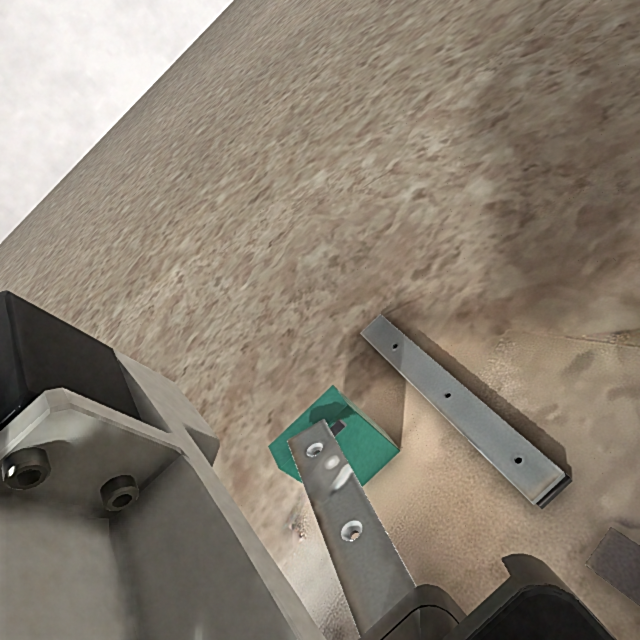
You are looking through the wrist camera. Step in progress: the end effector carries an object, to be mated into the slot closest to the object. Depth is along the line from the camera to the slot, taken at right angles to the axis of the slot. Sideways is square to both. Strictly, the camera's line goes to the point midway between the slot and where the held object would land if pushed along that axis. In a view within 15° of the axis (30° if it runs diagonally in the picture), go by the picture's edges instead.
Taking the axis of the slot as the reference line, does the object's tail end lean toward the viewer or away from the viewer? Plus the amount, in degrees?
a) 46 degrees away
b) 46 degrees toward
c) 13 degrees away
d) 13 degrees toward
d
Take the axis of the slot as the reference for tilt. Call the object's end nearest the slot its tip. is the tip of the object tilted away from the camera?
yes
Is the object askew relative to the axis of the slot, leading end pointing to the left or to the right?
Right
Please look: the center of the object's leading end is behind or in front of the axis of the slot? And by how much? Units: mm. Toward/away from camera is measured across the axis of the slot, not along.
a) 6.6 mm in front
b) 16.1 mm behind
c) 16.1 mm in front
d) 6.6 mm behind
c
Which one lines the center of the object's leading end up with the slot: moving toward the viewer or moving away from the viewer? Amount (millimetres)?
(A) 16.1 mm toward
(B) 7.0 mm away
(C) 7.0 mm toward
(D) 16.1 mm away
D
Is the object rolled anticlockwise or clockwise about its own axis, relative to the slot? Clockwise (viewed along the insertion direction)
Clockwise
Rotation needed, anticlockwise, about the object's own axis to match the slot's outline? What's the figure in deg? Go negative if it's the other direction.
+15
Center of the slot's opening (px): (325, 439)
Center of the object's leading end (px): (306, 431)
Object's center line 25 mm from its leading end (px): (318, 456)
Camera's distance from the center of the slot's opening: 29.0 cm
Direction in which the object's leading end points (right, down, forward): [-0.26, -0.29, 0.92]
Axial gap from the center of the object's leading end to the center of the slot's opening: 2.6 mm
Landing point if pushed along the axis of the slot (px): (305, 428)
